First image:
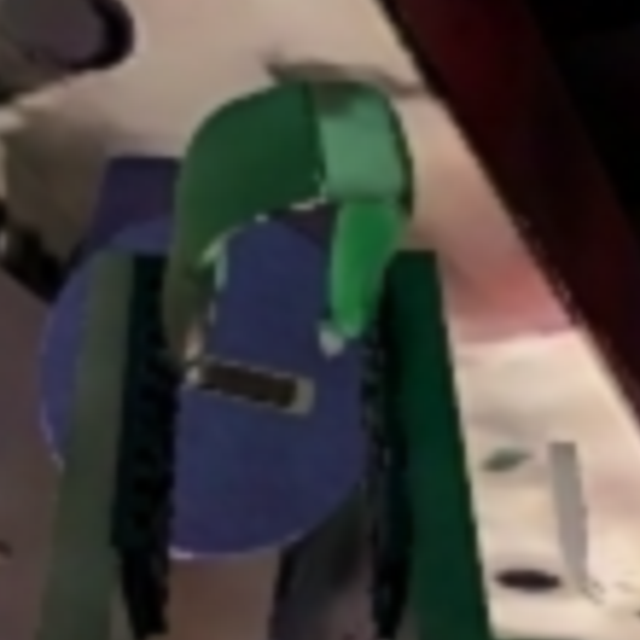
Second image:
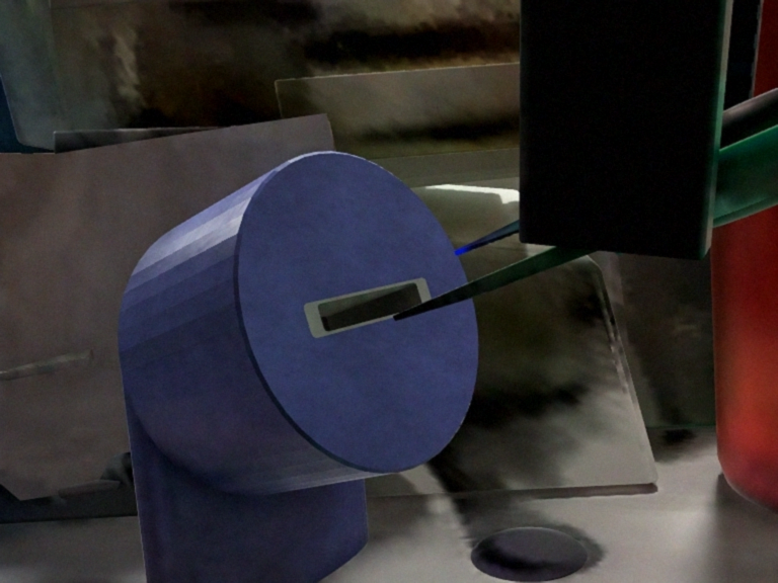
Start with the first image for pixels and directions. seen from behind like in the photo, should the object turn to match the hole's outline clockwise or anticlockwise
clockwise
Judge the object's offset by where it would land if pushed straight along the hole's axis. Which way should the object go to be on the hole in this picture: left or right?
left
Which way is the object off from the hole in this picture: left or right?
right
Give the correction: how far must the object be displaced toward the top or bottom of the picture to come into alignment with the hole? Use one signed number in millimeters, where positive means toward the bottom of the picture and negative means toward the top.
-1 mm
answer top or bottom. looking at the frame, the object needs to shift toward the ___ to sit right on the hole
top
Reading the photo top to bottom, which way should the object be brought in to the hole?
Toward the top
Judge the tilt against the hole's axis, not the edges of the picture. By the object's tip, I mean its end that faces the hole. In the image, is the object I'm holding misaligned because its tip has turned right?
Yes
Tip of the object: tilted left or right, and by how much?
Right by 6°
